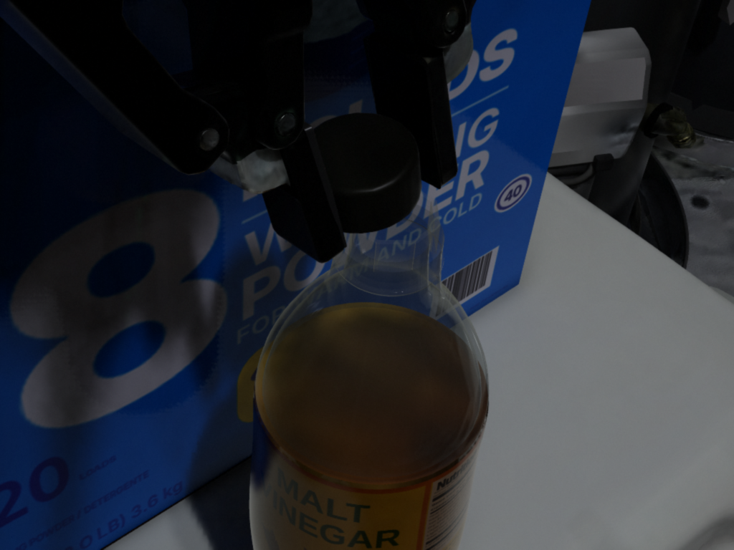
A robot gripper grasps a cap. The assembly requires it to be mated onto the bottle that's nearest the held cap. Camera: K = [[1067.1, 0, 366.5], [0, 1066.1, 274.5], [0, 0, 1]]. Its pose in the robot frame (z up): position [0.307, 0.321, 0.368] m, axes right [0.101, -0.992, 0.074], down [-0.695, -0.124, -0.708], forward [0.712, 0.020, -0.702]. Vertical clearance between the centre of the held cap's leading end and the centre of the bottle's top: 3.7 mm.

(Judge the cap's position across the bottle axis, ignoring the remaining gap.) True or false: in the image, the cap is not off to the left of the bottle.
False
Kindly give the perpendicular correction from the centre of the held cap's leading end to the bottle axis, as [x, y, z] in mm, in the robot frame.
[-2.8, -8.3, 0.0]
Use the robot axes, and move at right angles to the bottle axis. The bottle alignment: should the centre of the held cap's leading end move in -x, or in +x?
-x
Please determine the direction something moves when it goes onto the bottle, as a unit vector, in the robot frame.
[0.00, 0.00, -1.00]
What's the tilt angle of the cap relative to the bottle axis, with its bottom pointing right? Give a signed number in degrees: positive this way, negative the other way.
8
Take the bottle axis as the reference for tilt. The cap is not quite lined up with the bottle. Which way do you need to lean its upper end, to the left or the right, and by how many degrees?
To the right, 8°
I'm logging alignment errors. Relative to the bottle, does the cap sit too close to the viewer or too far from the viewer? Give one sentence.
It sits too far from the viewer.
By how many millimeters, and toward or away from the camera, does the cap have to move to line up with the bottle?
3 mm toward the camera.
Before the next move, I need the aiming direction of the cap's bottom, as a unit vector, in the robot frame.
[0.10, -0.14, -0.99]
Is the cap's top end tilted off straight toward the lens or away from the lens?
Toward the lens, 6 degrees.
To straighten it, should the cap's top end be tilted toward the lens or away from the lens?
Away from the lens, 6 degrees.
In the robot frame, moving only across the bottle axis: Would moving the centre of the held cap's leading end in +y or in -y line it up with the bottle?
-y
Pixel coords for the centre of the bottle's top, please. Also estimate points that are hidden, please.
(392, 212)
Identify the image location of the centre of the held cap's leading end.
(361, 189)
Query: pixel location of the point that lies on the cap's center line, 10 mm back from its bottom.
(358, 160)
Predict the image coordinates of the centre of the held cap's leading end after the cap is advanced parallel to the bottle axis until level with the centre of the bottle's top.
(360, 200)
